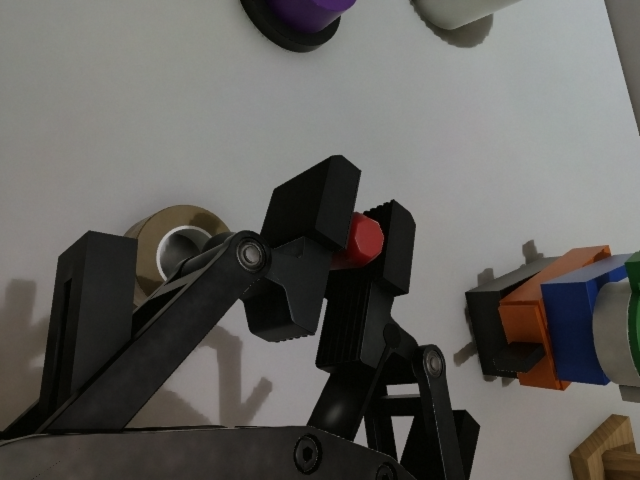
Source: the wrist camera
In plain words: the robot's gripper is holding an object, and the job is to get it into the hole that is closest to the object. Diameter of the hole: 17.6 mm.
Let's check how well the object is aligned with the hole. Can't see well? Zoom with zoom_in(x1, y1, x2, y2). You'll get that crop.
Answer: zoom_in(110, 150, 270, 310)
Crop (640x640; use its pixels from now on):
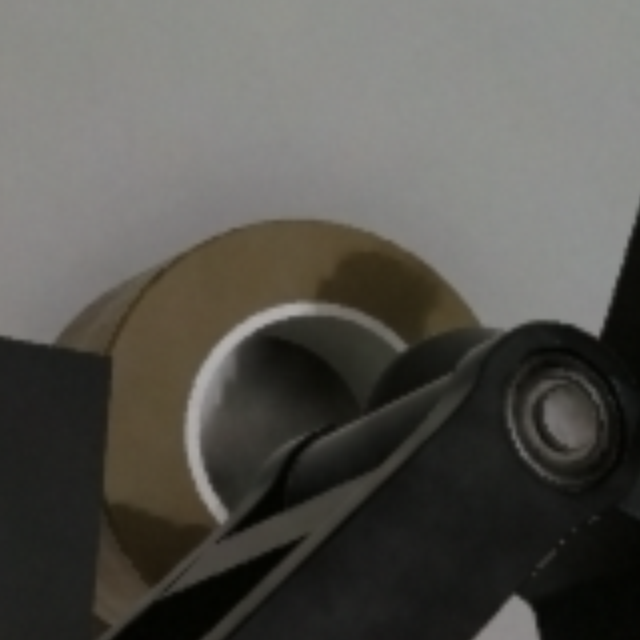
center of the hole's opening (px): (319, 434)
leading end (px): (465, 442)
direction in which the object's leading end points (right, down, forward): [-0.60, 0.11, 0.79]
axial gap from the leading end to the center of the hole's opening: 8 mm
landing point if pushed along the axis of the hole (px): (417, 451)

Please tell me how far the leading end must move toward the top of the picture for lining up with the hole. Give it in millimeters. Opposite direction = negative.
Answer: 3

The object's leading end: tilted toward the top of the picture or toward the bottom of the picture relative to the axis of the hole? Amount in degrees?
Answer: 1 degree up

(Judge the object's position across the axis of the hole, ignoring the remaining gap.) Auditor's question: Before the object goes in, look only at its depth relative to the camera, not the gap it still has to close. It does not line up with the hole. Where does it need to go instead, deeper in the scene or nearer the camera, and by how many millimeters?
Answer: Nearer the camera, 7 mm
